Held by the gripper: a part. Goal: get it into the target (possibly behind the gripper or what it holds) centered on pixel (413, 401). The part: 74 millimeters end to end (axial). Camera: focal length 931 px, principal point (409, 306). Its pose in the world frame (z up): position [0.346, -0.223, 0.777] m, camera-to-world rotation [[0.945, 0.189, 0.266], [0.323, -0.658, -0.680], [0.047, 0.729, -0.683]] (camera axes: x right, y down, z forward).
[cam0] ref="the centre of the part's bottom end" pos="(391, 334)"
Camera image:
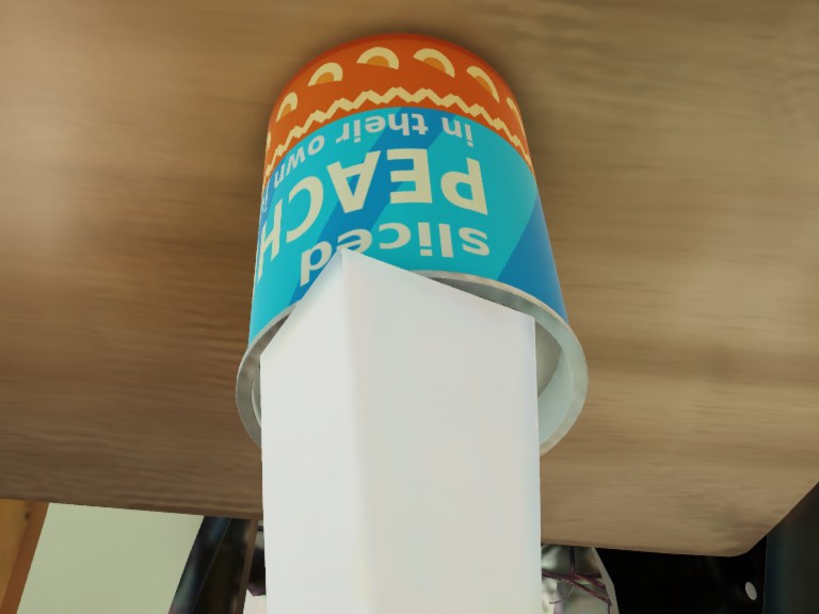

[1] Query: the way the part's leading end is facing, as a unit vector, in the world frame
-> [-0.02, 0.08, -1.00]
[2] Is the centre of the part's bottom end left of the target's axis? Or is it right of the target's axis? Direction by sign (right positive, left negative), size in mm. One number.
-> -3.2
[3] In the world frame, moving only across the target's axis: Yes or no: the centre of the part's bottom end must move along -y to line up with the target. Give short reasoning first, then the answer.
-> Move right ≈ 3.2 mm, along [0.94, 0.35, 0.00]
Move farther from the camera ≈ 22.3 mm, along [0.35, -0.94, 0.00]
y: 3.2 × 0.35 + 22.3 × -0.94 = -19.8 mm
=> yes
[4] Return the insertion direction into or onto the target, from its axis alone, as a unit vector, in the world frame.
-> [0.00, 0.00, -1.00]
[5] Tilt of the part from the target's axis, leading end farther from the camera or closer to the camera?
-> closer
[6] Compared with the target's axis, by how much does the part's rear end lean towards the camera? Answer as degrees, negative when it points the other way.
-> -5
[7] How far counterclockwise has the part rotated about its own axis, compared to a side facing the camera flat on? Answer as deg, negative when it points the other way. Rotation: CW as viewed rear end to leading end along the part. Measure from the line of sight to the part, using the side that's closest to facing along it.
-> -32
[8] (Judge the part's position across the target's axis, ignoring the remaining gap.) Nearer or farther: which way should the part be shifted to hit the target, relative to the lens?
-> Farther
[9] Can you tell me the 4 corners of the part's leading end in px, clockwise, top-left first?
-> (341, 242), (536, 314), (432, 407), (252, 353)
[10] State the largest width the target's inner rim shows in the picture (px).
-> 322
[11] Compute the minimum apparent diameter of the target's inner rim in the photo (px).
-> 196
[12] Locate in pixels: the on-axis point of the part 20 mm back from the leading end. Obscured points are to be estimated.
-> (396, 436)
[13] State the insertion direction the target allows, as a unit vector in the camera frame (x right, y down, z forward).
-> [-0.05, -0.73, 0.68]
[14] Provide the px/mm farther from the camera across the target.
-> 3.2
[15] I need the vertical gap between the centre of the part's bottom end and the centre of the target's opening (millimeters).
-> 2.5
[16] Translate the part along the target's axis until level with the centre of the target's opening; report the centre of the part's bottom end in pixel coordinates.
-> (391, 324)
